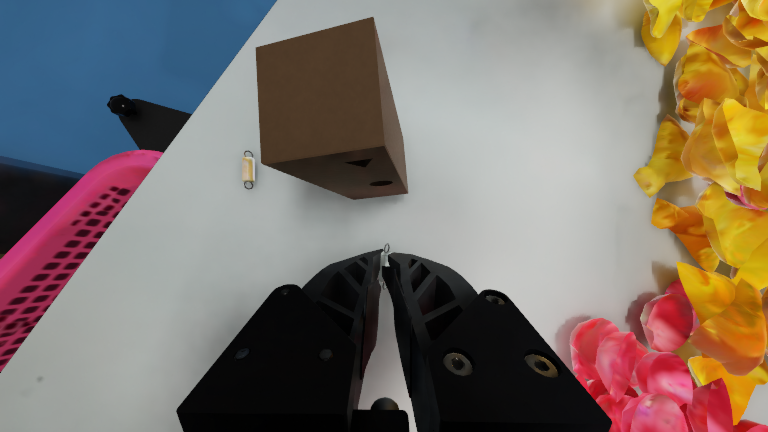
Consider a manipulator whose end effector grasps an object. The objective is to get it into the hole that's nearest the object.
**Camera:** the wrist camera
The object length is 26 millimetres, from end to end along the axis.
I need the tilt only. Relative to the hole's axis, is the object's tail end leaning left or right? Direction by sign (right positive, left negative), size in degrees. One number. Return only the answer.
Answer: -7

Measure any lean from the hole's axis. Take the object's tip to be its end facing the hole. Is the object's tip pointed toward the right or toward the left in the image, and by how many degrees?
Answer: Toward the right, 7°

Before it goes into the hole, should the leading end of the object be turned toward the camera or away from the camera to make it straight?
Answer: away

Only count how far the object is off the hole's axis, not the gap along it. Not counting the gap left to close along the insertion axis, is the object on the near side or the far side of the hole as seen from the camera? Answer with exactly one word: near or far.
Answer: far

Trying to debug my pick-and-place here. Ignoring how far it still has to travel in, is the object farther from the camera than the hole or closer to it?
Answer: Farther

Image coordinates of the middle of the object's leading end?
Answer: [387, 242]

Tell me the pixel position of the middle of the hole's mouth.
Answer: [381, 183]

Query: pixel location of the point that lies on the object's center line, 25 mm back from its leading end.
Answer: [385, 287]

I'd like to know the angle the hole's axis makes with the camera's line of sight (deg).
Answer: 78 deg

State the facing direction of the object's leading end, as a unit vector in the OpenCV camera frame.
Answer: [0.04, -0.99, -0.16]

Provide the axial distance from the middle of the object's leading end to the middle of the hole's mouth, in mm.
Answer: 30.2 mm

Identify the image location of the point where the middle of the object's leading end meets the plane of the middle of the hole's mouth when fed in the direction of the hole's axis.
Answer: [382, 186]

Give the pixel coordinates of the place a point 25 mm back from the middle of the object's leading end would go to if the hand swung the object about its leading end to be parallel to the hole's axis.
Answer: [391, 291]
